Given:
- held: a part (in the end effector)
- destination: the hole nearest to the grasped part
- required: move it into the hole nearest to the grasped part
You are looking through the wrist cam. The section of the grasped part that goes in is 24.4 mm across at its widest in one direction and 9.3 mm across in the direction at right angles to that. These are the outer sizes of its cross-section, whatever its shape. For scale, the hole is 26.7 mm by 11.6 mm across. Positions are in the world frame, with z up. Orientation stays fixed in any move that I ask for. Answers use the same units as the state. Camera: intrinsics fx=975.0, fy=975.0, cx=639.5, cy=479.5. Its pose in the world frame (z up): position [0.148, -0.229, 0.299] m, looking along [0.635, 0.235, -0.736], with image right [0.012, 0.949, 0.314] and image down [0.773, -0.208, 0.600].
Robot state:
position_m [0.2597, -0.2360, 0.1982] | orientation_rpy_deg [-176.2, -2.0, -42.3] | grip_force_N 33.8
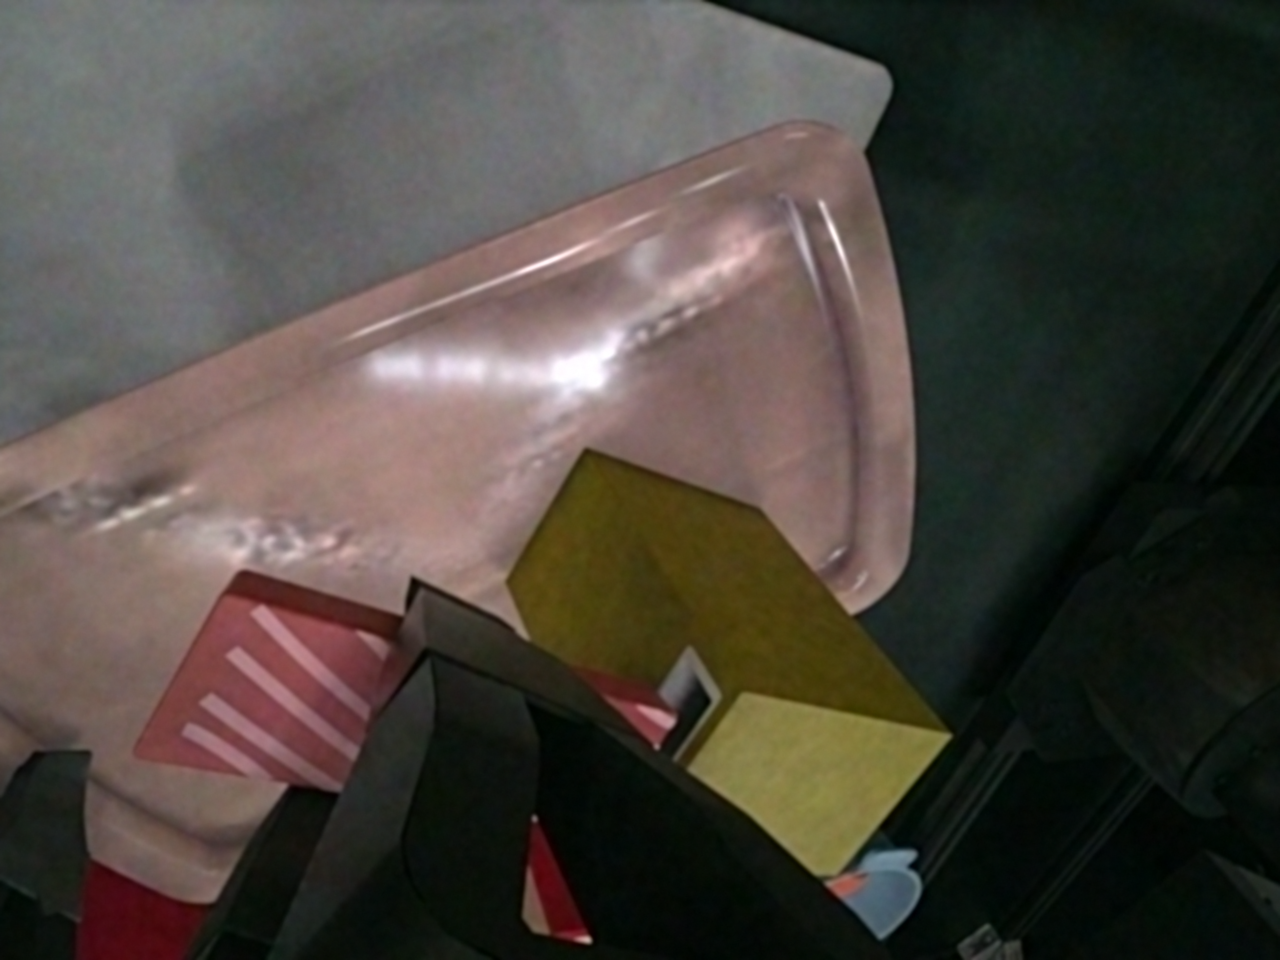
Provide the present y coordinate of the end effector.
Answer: -0.2360 m
